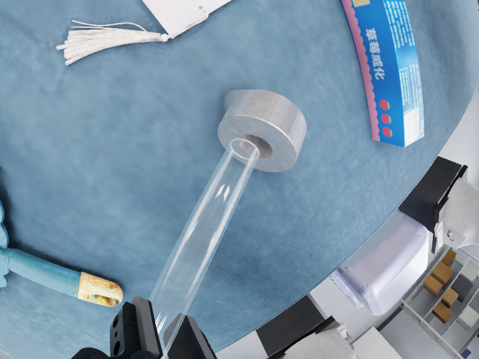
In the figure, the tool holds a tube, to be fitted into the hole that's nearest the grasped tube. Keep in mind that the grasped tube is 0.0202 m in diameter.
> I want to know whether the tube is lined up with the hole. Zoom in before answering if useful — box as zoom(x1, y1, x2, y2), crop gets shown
zoom(210, 110, 360, 260)
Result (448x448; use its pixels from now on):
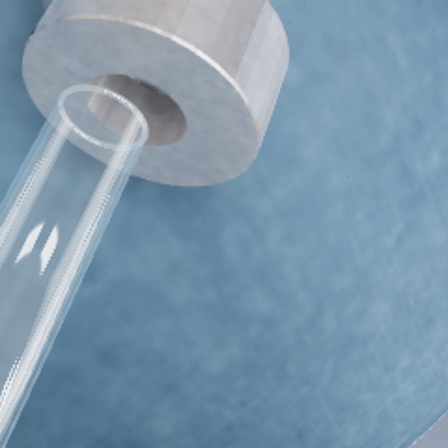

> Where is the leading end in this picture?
(103, 116)

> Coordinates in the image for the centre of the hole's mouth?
(135, 111)

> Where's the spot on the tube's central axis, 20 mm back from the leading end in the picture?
(65, 193)

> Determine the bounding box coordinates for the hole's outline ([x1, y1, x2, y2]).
[85, 73, 186, 145]

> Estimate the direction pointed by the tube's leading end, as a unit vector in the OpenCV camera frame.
[0.39, -0.81, 0.44]

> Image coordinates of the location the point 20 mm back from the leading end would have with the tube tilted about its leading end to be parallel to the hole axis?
(63, 193)

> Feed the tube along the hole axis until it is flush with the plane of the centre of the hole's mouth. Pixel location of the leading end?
(112, 99)

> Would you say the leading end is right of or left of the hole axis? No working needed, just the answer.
Left

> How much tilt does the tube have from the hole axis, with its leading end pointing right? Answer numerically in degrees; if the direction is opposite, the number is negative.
-1

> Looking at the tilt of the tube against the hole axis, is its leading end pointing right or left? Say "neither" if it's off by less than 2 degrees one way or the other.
neither

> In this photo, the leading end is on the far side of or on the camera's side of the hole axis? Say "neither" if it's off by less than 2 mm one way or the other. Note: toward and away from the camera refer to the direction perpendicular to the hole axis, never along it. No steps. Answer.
neither
